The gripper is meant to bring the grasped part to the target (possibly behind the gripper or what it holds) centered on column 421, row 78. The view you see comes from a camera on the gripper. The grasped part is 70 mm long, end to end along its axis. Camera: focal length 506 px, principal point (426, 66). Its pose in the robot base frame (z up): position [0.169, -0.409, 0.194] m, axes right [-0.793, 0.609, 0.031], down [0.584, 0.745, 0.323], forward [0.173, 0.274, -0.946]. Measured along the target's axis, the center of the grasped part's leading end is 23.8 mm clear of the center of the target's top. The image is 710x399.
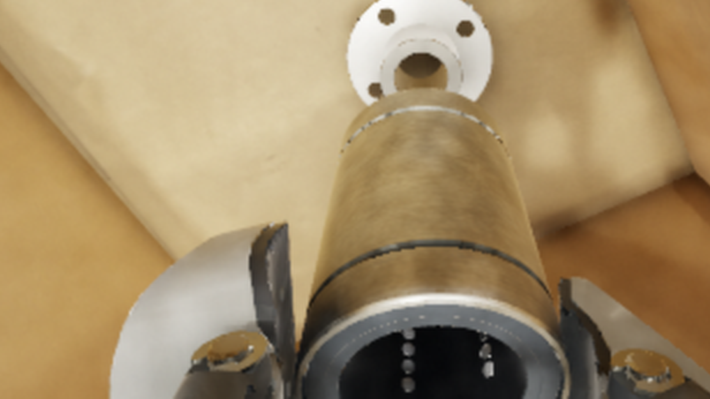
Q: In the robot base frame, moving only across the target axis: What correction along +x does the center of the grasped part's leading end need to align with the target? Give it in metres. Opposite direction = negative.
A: -0.011
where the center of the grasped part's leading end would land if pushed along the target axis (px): (421, 126)
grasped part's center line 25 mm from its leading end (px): (425, 218)

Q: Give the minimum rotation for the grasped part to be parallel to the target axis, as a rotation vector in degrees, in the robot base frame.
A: [6, -5, 0]

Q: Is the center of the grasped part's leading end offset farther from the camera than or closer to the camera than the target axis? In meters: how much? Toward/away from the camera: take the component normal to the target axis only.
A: 0.018 m farther

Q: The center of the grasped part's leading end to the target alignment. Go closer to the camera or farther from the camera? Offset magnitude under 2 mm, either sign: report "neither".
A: closer

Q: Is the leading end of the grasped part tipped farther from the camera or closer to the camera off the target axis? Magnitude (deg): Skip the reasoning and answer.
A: 8 degrees closer

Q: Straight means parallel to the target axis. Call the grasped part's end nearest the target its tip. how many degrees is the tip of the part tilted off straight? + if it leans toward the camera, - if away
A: +8°

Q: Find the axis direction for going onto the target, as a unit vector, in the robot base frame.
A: [0.00, 0.00, -1.00]
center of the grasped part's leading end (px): (423, 160)

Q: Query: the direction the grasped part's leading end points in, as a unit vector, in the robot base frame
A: [-0.08, -0.11, -0.99]
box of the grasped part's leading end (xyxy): [339, 87, 506, 223]
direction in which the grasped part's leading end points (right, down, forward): [-0.03, -0.45, 0.89]
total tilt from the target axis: 8 degrees
